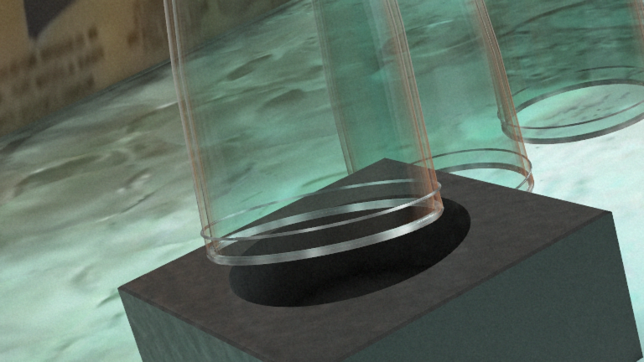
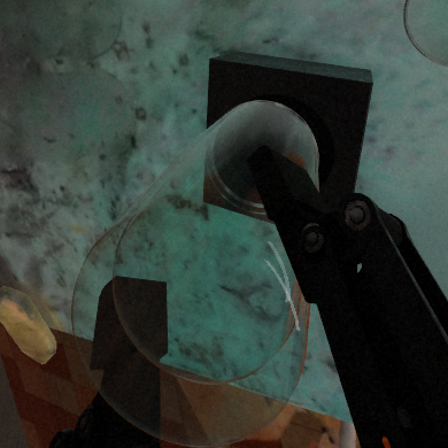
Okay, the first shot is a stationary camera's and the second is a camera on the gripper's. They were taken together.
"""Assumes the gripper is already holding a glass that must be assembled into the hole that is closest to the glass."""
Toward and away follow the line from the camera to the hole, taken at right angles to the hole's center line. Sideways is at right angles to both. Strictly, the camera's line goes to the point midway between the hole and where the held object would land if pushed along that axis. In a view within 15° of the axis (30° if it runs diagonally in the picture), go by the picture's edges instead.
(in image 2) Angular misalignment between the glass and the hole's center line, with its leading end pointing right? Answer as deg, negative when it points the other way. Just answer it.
-5
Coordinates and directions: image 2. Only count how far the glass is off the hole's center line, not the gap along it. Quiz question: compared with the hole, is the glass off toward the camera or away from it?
Away from it
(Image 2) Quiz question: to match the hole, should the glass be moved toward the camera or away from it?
Toward it
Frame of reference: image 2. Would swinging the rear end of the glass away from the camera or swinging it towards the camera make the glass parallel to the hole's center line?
Away
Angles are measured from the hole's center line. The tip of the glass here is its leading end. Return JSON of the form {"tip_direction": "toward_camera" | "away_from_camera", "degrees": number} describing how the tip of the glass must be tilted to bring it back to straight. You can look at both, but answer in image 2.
{"tip_direction": "toward_camera", "degrees": 12}
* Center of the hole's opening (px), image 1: (348, 247)
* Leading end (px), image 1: (325, 233)
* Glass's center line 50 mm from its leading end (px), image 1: (288, 49)
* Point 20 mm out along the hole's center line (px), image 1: (329, 180)
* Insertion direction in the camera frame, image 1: [0.26, 0.91, 0.33]
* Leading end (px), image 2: (262, 154)
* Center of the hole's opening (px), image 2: (277, 148)
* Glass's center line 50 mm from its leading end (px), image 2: (244, 194)
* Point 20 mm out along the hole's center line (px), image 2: (266, 163)
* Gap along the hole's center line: 7.5 mm
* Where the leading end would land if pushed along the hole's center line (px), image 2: (266, 148)
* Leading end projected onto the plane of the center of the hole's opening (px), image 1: (332, 258)
